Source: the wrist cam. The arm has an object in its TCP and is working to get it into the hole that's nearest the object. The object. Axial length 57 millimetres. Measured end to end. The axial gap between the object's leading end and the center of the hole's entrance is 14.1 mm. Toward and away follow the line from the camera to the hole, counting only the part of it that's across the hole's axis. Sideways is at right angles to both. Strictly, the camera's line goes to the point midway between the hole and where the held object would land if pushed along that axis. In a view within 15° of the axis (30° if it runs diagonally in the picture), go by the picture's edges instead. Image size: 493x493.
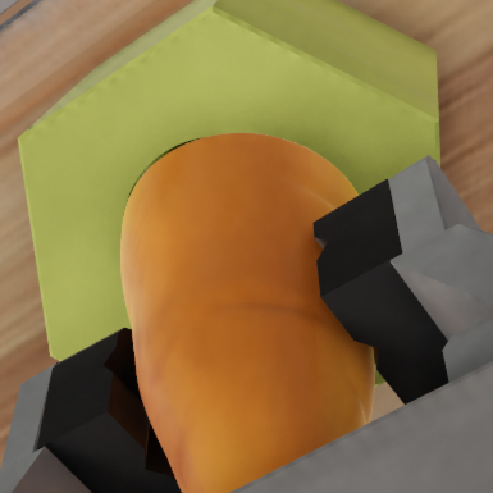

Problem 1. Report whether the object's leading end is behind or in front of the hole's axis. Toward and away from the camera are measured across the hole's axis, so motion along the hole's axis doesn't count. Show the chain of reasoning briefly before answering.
Leading end at (245, 238), hole at (233, 245)
Gap along the axis ≈ 14.1 mm
Pushed straight in, it lands at (259, 202)
Its miss has a component of 49.6 px toward the viewer
Scale that way ≈ 6.73 px/mm
Offset = 49.6 / 6.73 = 7.4 mm
Answer: in front
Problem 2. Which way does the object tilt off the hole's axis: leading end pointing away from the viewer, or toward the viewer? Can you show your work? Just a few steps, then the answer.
Leading end at (245, 238)
30 mm back along its center line: (249, 393)
If it were straight, that would be at (206, 340)
The difference has a component of 38.0 px away from the viewer
At about 8.49 px/mm, that's 38.0 / 8.49 = 4.5 mm
Its back end leans asin(4.5 / 30) = 9° that way, so its leading end points toward the viewer
Answer: toward
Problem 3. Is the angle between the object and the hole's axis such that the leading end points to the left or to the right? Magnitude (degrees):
left, 12°
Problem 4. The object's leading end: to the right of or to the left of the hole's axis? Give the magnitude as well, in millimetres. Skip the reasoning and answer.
right, 1.1 mm
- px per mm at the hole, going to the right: 7.2
